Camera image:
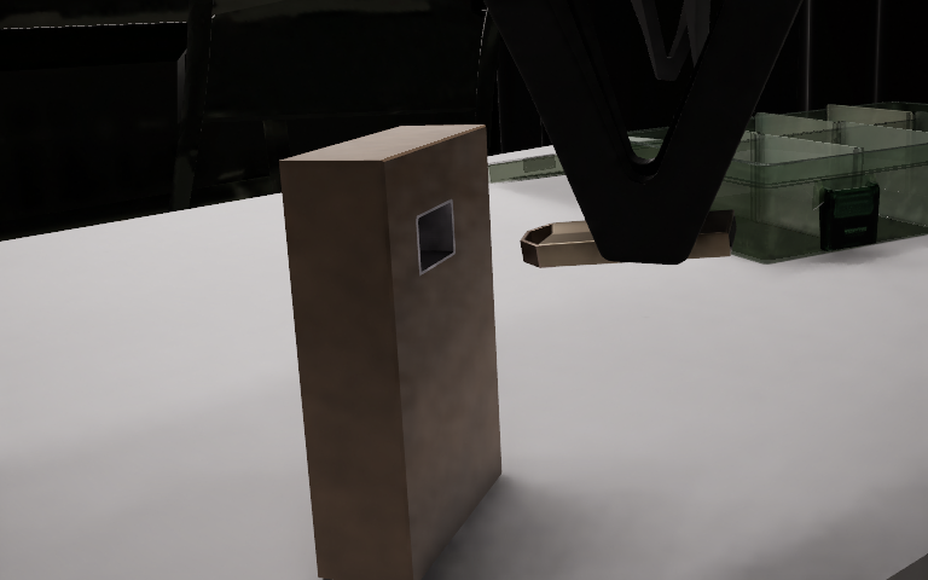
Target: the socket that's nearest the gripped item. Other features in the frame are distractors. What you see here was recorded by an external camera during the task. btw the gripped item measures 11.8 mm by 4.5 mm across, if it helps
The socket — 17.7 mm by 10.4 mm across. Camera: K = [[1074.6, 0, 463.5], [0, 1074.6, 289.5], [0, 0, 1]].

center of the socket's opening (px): (436, 236)
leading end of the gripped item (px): (525, 246)
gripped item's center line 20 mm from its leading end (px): (632, 239)
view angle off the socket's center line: 68 degrees
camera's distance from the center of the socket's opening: 21.0 cm
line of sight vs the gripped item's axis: 73 degrees
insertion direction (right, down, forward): [-0.94, -0.04, 0.34]
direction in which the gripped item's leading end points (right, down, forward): [-0.93, 0.05, 0.35]
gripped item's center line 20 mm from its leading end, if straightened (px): (632, 249)
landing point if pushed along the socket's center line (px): (426, 244)

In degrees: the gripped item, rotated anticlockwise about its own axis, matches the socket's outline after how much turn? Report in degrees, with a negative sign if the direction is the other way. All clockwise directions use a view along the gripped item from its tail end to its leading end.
-9

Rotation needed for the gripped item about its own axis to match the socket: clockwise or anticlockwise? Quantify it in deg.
clockwise, 9 degrees

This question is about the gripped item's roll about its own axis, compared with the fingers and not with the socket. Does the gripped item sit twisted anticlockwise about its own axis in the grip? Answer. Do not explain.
yes

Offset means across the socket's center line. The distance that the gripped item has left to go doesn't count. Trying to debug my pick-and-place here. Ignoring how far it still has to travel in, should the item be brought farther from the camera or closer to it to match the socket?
Farther

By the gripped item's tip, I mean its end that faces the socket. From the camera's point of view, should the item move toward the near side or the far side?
Toward the far side.

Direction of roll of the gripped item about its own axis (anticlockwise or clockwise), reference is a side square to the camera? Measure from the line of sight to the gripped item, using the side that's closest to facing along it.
anticlockwise

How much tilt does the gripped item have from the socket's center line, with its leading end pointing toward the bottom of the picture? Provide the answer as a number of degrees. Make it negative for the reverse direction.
+5

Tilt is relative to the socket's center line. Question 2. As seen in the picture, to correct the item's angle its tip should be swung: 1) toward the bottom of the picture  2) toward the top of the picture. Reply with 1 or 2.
2

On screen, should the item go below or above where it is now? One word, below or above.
above
